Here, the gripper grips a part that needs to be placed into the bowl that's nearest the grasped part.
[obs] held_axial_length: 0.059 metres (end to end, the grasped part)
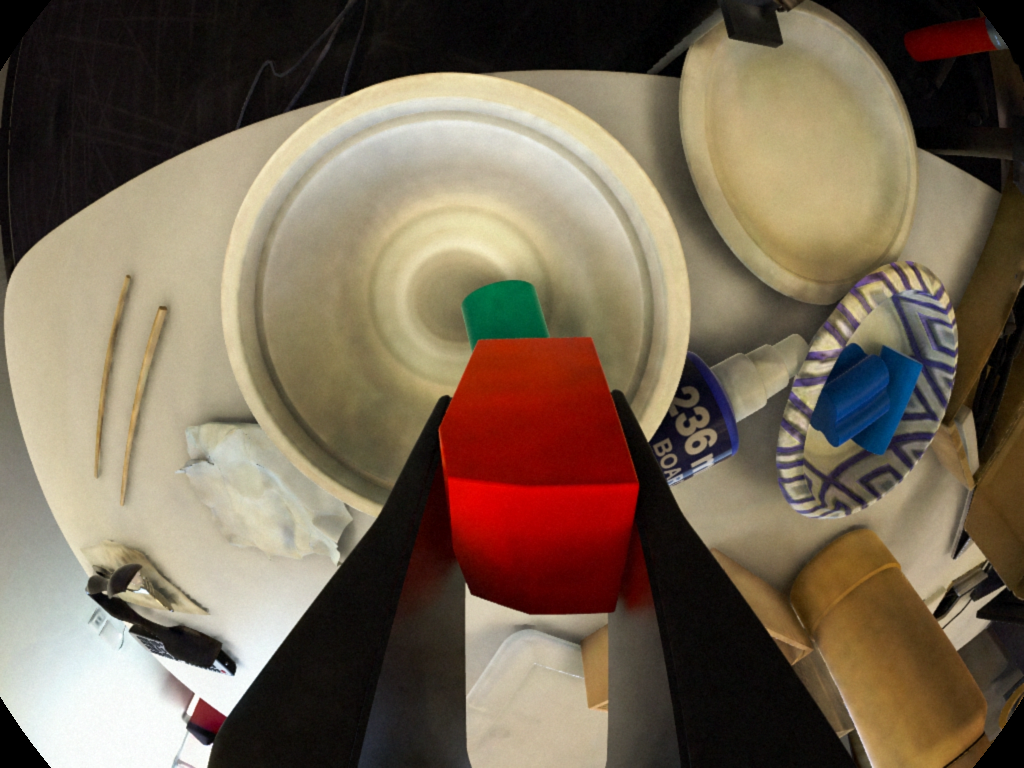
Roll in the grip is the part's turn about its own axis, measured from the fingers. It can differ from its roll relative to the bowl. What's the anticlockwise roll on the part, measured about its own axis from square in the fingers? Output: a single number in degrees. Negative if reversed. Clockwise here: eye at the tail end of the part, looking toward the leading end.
-1
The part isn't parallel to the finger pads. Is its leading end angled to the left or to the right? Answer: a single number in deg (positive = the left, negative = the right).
0
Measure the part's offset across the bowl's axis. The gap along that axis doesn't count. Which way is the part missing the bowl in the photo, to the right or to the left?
It's missing it to the right.
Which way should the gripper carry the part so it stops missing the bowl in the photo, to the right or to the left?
It should carry it to the left.
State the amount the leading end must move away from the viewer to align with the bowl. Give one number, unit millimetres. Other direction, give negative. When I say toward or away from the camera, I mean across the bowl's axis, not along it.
-2
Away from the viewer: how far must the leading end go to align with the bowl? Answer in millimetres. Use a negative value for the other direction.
-2
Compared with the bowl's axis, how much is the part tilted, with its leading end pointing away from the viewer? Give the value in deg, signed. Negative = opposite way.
-2
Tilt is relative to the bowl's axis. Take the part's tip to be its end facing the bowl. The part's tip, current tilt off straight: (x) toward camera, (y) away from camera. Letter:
x
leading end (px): (536,389)
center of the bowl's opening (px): (433,340)
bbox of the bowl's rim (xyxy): [239, 102, 663, 517]
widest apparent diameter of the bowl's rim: 428 px
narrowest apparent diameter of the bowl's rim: 412 px
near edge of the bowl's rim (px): (481,103)
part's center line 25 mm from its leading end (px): (534,440)
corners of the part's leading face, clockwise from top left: (477,339), (592,336), (588,435), (486,436)
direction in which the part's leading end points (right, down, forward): [0.07, -0.42, 0.91]
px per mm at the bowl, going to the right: 3.3
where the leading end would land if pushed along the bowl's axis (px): (533,368)
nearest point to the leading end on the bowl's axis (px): (423,358)
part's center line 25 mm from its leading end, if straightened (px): (541,438)
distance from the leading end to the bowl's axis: 31 mm
